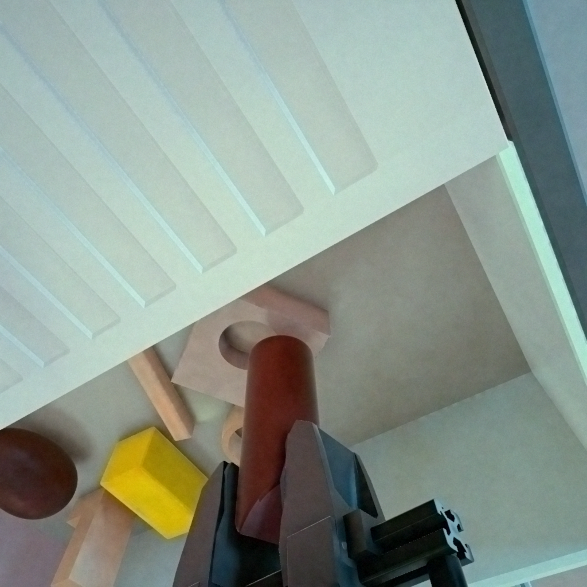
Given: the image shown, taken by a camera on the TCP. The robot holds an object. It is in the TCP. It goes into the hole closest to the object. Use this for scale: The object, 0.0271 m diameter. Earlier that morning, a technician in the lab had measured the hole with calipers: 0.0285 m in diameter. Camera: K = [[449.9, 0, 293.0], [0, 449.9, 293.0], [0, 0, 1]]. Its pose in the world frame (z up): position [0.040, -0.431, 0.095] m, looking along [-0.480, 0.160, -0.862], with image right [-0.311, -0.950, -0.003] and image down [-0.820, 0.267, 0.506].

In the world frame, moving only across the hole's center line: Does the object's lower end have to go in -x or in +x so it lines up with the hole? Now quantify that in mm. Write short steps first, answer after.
Move right ≈ -14.2 mm, along [-0.41, -0.91, 0.00]
Move away from the camera ≈ 8.8 mm, along [-0.91, 0.41, 0.00]
x: -14.2 × -0.41 + 8.8 × -0.91 = -2.2 mm
So: -x, 2.2 mm
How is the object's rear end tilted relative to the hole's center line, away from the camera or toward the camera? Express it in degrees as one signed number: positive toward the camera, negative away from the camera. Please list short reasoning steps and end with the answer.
If it were straight, the object would be seen about 39° from end-on
It's seen about 43° from end-on
Its rear end leans 43 - 39 = 4° away from the camera, so its leading end points toward the camera
So: -4
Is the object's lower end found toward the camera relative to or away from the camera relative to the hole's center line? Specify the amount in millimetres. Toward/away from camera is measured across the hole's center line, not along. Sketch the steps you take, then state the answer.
Leading end at [281, 359], hole at [249, 346]
Gap along the axis ≈ 18.7 mm
Pushed straight in, it lands at [282, 333]
Its miss has a component of 15.7 px toward the camera
Scale that way ≈ 1.78 px/mm
Offset = 15.7 / 1.78 = 8.8 mm
So: Toward, 8.8 mm
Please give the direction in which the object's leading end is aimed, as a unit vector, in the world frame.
[0.07, 0.01, -1.00]
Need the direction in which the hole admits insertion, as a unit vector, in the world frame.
[0.00, 0.00, -1.00]
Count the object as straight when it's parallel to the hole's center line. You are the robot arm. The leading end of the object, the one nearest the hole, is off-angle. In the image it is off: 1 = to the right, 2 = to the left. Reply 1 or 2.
2
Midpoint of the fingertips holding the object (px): [276, 454]
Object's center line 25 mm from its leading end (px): [281, 405]
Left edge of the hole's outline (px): [218, 343]
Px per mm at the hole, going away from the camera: 1.7
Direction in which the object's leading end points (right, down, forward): [-0.03, -0.56, 0.83]
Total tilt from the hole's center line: 4 degrees
